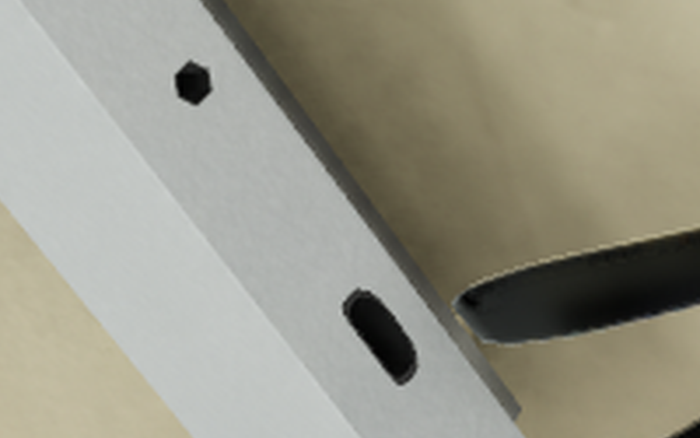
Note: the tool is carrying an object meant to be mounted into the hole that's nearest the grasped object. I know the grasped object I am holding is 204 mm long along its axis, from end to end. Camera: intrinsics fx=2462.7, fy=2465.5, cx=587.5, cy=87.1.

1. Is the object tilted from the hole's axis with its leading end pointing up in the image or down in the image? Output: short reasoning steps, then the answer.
Leading end at (463, 320)
30 mm back along its center line: (635, 276)
If it were straight, that would be at (643, 328)
The difference has a component of 51.3 px up in the image
At about 10.46 px/mm, that's 51.3 / 10.46 = 4.9 mm
Its back end leans asin(4.9 / 30) = 9° that way, so its leading end points down in the image
=> Down

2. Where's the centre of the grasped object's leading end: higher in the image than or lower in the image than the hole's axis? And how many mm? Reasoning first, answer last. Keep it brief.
Leading end at (463, 320), hole at (383, 334)
Gap along the axis ≈ 4.3 mm
Pushed straight in, it lands at (440, 319)
Its miss has a component of 17.8 px up in the image
Scale that way ≈ 9.49 px/mm
Offset = 17.8 / 9.49 = 1.9 mm
=> 1.9 mm higher

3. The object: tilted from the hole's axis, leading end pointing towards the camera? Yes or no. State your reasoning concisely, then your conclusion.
If it were straight, the object would be seen about 35° from end-on
It's seen about 34° from end-on
Its back end leans 35 - 34 = 1° towards the camera, so its leading end points away from the camera
=> No

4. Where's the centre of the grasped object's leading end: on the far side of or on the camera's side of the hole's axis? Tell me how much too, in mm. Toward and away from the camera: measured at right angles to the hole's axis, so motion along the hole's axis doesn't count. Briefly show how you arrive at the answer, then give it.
Leading end at (463, 320), hole at (383, 334)
Gap along the axis ≈ 4.3 mm
Pushed straight in, it lands at (440, 319)
Its miss has a component of 56.6 px away from the camera
Scale that way ≈ 7.84 px/mm
Offset = 56.6 / 7.84 = 7.2 mm
=> 7.2 mm to the far side

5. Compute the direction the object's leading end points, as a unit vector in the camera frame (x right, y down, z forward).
[-0.59, 0.21, 0.78]
